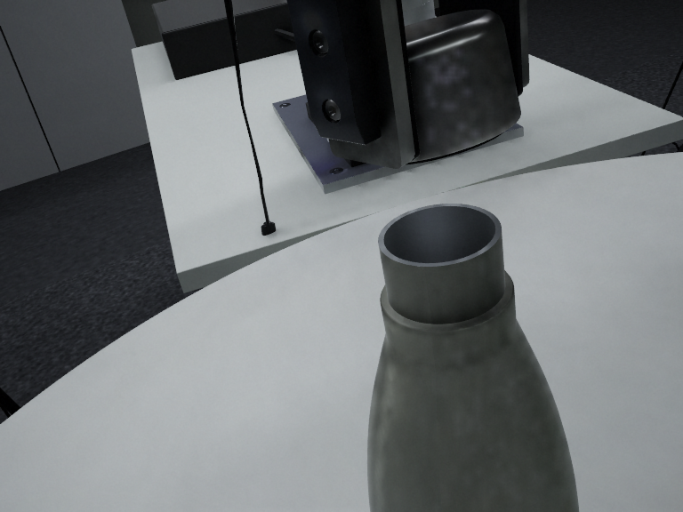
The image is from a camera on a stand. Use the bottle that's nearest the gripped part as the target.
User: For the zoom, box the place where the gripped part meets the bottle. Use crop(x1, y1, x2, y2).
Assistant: crop(270, 0, 670, 400)
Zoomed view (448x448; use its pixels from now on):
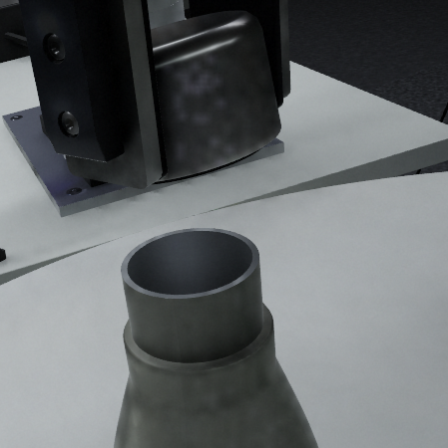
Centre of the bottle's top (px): (188, 260)
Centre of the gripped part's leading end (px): (191, 155)
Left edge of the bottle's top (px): (119, 268)
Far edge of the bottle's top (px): (185, 228)
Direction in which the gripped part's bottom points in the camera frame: [0.29, 0.89, 0.36]
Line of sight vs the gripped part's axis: 75.7°
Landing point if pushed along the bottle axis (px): (202, 257)
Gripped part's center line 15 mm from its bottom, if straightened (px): (183, 88)

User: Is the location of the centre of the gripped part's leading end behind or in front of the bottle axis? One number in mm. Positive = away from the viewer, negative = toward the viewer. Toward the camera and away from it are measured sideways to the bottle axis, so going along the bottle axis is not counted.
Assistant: 0.8

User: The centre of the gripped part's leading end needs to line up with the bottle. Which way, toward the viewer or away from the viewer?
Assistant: Toward

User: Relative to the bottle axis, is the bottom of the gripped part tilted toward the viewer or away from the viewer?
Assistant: Toward

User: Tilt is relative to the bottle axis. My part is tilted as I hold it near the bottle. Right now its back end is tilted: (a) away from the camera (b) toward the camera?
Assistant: a
